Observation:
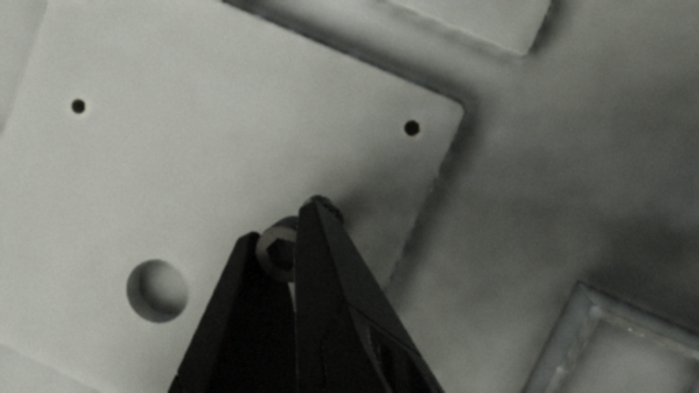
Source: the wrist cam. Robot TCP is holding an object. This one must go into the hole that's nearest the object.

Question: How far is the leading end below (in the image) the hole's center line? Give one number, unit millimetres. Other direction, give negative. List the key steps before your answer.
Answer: Leading end at [327, 219], hole at [318, 212]
Gap along the axis ≈ 3.3 mm
Pushed straight in, it lands at [330, 217]
Its miss has a component of 3.9 px toward the bottom of the picture
Scale that way ≈ 3.89 px/mm
Offset = 3.9 / 3.89 = 1.0 mm
Answer: 1.0

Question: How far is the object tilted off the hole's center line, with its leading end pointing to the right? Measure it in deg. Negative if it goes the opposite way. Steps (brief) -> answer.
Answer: Leading end at [327, 219]
20 mm back along its center line: [297, 243]
If it were straight, that would be at [312, 232]
The difference has a component of 15.8 px to the left
At about 4.43 px/mm, that's 15.8 / 4.43 = 3.6 mm
Its tail end leans asin(3.6 / 20) = 10° that way, so its leading end points to the right
Answer: 10

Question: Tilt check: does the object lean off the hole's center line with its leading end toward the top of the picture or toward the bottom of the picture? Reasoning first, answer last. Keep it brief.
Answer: Leading end at [327, 219]
20 mm back along its center line: [297, 243]
If it were straight, that would be at [312, 232]
The difference has a component of 11.5 px toward the bottom of the picture
At about 4.45 px/mm, that's 11.5 / 4.45 = 2.6 mm
Its tail end leans asin(2.6 / 20) = 7° that way, so its leading end points toward the top of the picture
Answer: Up

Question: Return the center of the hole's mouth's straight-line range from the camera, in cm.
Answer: 17.5 cm

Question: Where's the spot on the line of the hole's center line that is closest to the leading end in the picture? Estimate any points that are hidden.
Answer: [316, 214]
